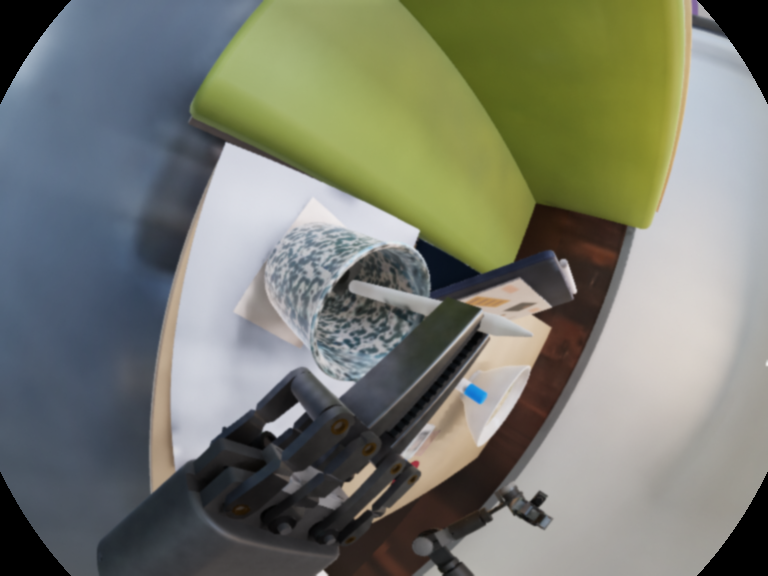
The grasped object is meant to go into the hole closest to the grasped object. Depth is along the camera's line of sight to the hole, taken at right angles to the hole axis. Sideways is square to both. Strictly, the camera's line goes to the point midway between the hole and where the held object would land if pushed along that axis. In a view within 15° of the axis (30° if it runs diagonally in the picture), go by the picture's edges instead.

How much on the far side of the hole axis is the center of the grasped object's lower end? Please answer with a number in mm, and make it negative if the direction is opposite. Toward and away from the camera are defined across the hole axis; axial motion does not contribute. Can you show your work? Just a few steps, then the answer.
Leading end at (352, 285), hole at (341, 275)
Gap along the axis ≈ 7.0 mm
Pushed straight in, it lands at (346, 282)
Its miss has a component of 8.3 px further from the camera
Scale that way ≈ 1.06 px/mm
Offset = 8.3 / 1.06 = 7.8 mm
Final answer: 7.8

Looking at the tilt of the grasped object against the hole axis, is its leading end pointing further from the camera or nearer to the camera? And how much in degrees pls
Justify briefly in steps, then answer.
Leading end at (352, 285)
50 mm back along its center line: (401, 299)
If it were straight, that would be at (402, 316)
The difference has a component of 8.0 px nearer to the camera
At about 1.02 px/mm, that's 8.0 / 1.02 = 7.8 mm
Its back end leans asin(7.8 / 50) = 9° that way, so its leading end points further from the camera
Final answer: Further, 9°

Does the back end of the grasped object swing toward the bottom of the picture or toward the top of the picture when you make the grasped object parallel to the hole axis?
Down
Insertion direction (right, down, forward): [-0.66, -0.36, 0.66]
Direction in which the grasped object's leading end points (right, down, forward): [-0.64, -0.16, 0.75]
